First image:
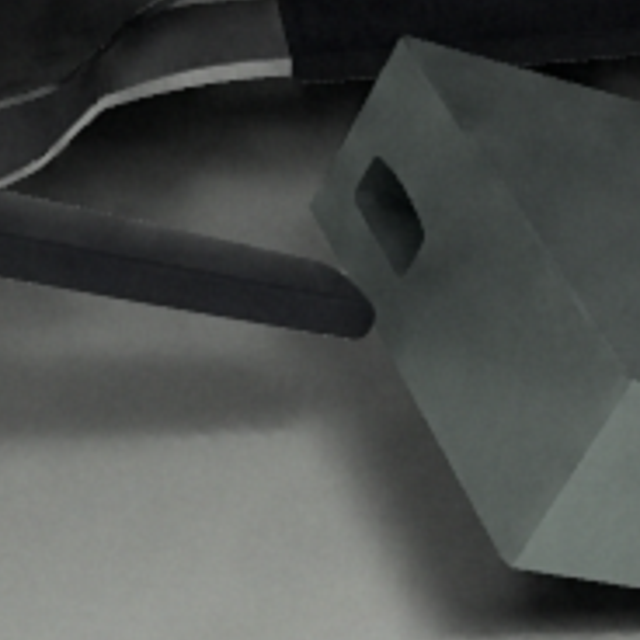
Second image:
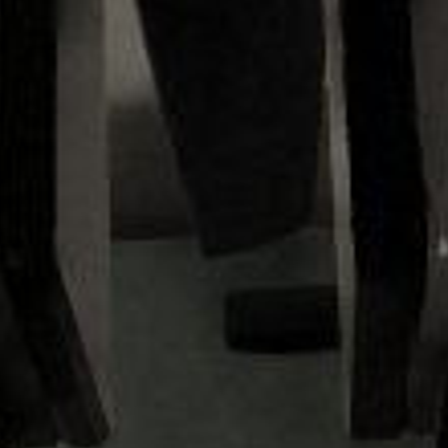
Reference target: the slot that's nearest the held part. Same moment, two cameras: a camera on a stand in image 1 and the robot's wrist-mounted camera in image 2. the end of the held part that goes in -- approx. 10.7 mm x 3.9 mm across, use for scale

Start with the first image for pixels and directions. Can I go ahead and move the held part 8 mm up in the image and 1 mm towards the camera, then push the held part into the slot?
No. Twist the held part 14.4° clockwise, as seen from its back end. Then make that move, and push it straight in.
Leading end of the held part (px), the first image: [354, 302]
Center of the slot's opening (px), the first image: [390, 213]
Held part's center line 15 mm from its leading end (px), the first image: [192, 268]
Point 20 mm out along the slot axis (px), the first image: [173, 161]
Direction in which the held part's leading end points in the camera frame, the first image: [0.85, 0.16, 0.50]
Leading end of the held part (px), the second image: [254, 230]
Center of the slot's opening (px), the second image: [297, 319]
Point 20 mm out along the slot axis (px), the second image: [295, 237]
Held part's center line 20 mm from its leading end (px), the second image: [247, 140]
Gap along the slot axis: 1 mm
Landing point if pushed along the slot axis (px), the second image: [254, 234]
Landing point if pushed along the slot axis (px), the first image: [363, 304]
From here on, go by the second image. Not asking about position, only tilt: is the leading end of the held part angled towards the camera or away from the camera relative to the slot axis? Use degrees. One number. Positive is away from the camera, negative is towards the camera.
-0.3
